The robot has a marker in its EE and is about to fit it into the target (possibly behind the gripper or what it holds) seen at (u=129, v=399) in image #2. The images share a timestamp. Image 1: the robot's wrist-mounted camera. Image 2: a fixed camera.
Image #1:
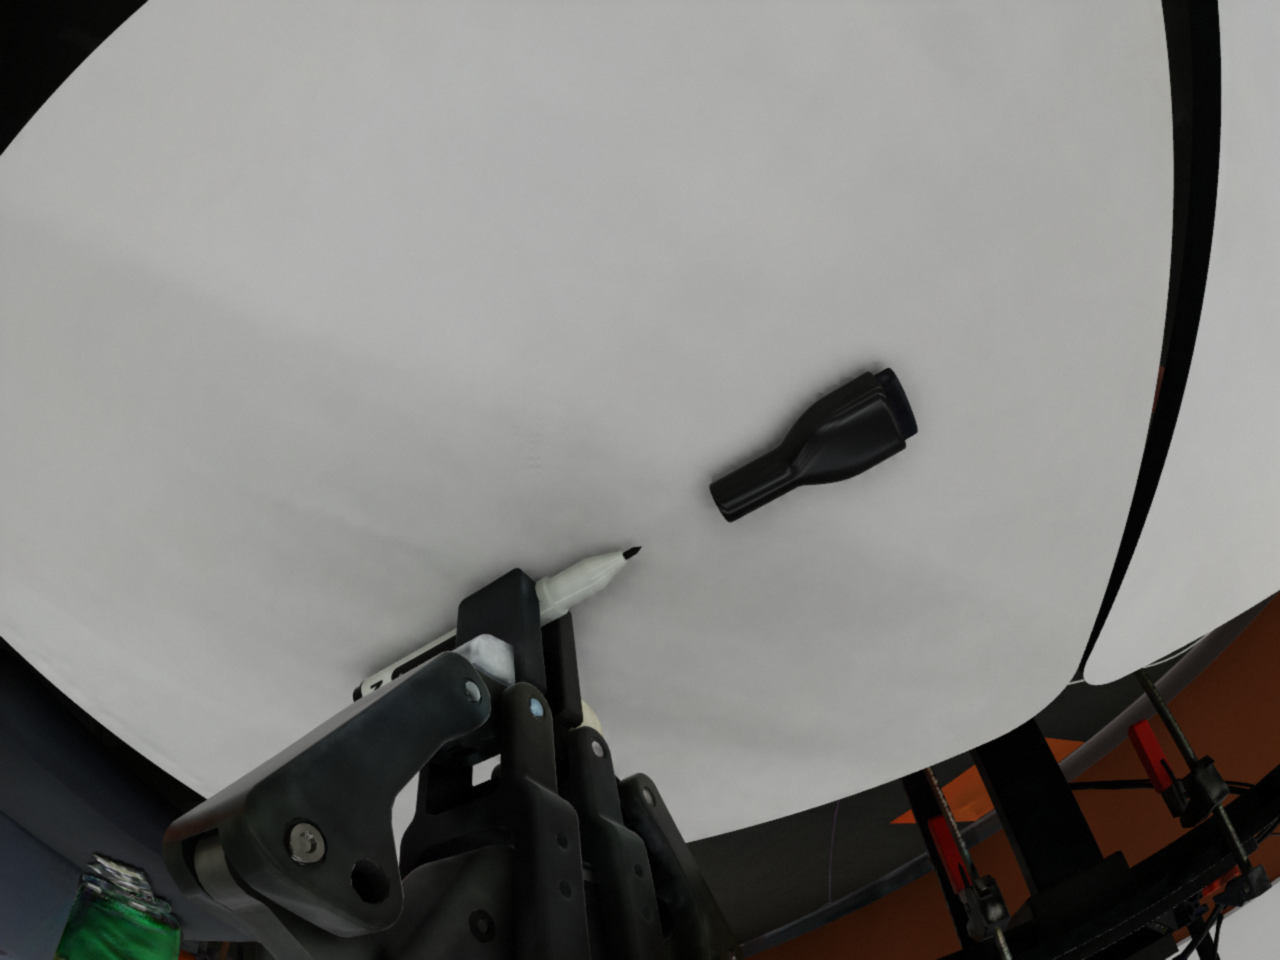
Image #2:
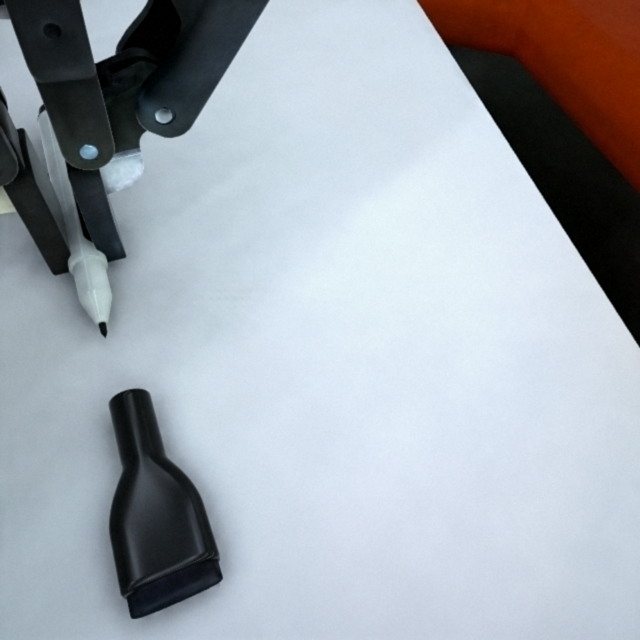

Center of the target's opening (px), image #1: [719, 503]
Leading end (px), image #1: [642, 546]
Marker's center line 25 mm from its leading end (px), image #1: [558, 593]
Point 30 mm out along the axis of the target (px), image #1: [608, 562]
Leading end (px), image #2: [105, 338]
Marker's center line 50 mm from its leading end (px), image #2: [75, 210]
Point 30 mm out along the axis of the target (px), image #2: [107, 307]
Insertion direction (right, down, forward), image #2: [0.39, 0.77, -0.50]
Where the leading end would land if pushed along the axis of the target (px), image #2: [121, 407]
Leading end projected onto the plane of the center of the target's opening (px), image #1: [722, 503]
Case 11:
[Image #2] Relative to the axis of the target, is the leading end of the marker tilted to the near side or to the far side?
Far side
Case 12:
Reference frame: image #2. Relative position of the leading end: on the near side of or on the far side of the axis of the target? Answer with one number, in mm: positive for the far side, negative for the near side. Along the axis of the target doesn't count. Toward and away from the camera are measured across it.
3.0
